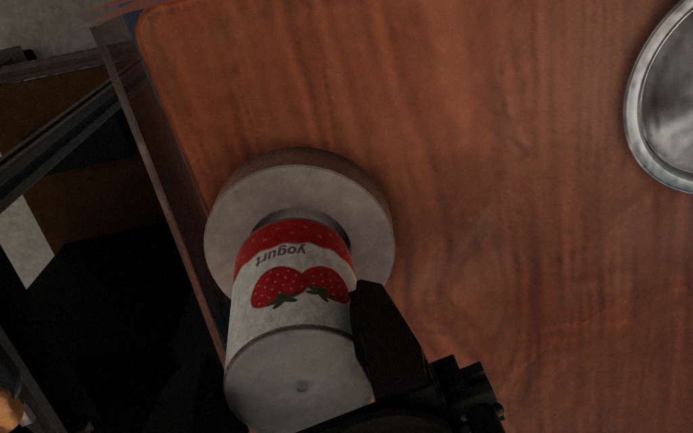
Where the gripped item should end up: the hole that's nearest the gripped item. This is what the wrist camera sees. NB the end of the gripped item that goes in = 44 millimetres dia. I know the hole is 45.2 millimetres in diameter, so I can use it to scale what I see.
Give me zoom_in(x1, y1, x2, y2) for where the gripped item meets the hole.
zoom_in(100, 63, 470, 433)
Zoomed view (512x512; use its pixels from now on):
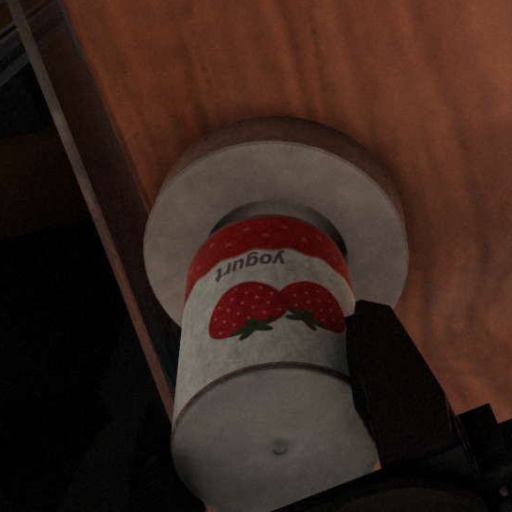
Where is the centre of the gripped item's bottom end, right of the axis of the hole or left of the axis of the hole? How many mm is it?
1.5 mm left
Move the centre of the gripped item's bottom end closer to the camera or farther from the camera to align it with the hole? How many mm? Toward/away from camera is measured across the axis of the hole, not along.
12.3 mm farther
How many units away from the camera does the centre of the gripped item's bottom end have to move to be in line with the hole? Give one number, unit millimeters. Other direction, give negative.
+12.3
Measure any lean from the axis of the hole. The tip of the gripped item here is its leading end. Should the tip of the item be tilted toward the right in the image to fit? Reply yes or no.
yes
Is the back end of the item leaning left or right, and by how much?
Right, 7°
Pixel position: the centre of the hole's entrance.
(276, 262)
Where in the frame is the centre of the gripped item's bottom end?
(268, 281)
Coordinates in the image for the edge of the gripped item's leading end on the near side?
(277, 213)
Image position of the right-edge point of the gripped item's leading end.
(345, 286)
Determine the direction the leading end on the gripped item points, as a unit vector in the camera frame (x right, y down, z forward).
[-0.12, -0.51, 0.85]
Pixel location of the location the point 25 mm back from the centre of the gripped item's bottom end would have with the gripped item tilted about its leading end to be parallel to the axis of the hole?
(259, 338)
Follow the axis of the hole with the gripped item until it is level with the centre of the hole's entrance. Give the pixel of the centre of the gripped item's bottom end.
(276, 228)
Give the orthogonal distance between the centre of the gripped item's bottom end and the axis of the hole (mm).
12.4
